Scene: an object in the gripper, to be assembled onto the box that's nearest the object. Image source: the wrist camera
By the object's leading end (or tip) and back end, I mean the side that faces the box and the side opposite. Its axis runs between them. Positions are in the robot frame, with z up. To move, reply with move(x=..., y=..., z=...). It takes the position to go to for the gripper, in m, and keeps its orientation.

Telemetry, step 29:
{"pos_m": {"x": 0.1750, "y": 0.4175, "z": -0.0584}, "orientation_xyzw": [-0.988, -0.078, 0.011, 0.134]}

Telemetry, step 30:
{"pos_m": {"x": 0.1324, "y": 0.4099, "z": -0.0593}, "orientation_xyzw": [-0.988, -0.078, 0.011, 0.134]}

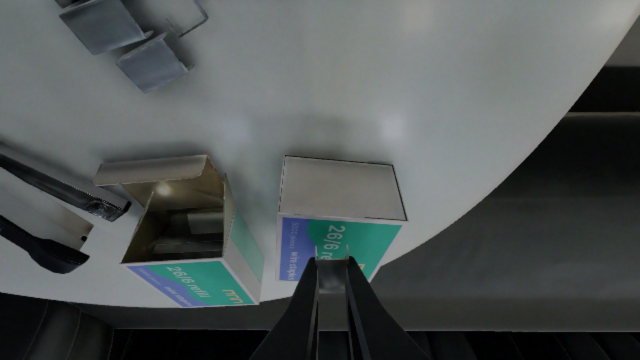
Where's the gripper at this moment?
{"x": 0.1324, "y": 0.4099, "z": -0.0593}

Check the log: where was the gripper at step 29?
{"x": 0.1750, "y": 0.4175, "z": -0.0584}

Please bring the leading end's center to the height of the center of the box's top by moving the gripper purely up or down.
move(x=0.1324, y=0.4099, z=-0.0699)

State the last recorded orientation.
[-0.988, -0.078, 0.011, 0.134]
